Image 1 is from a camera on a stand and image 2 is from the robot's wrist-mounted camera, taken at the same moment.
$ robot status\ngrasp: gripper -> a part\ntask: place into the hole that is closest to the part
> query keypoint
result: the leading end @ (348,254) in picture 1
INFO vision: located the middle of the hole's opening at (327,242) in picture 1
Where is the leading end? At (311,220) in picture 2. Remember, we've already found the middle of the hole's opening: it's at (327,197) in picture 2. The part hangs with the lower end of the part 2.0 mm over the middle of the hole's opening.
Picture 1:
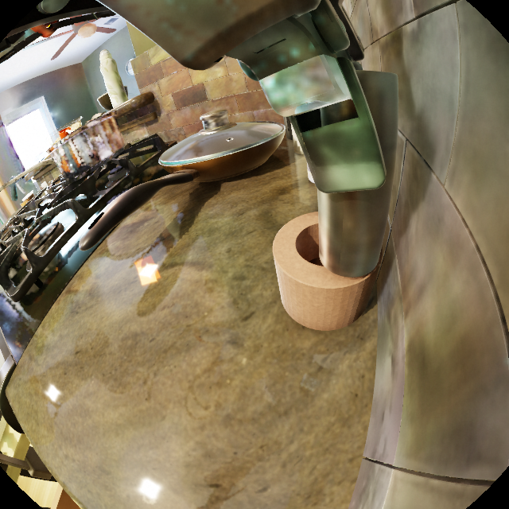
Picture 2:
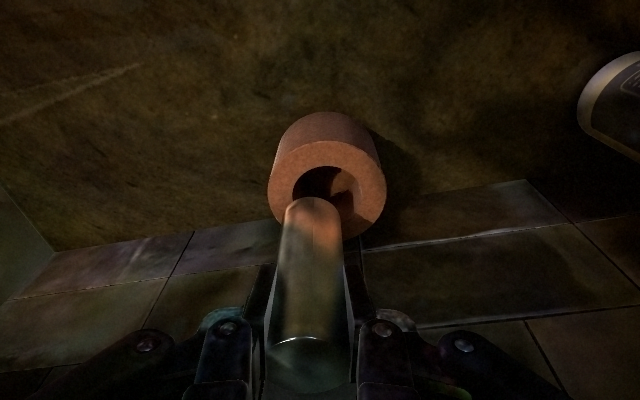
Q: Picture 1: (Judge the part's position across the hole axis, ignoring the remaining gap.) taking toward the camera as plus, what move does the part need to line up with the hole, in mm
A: -10 mm
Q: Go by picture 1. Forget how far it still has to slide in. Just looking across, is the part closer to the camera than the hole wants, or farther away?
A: closer
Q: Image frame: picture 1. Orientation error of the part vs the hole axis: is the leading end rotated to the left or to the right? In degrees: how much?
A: 0°
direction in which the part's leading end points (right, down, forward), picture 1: [0.19, 0.72, 0.67]
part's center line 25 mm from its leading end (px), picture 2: (310,253)
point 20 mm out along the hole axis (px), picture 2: (327,221)
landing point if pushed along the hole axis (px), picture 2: (311,218)
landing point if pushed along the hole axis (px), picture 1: (348,257)
